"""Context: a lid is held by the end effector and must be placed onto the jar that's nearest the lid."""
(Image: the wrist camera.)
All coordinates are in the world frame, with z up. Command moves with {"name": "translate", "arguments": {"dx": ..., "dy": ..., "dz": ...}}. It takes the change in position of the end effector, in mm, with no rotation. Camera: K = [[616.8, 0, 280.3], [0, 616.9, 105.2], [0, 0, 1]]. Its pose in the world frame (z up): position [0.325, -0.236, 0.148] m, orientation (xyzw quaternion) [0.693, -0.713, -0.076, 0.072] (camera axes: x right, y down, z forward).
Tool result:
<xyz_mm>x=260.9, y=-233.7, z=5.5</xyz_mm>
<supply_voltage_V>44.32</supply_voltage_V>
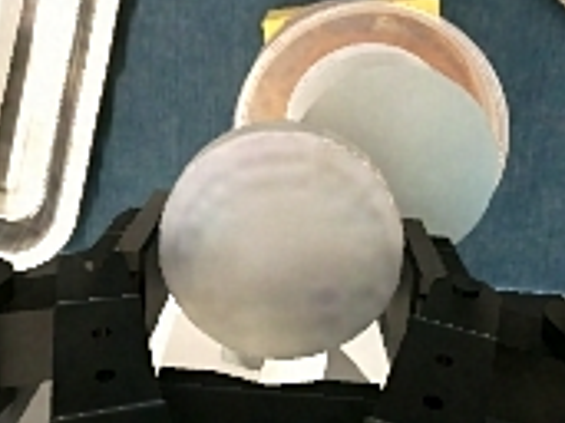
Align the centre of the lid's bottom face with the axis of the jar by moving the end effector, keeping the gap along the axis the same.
{"name": "translate", "arguments": {"dx": 12.5, "dy": -25.7, "dz": 0.0}}
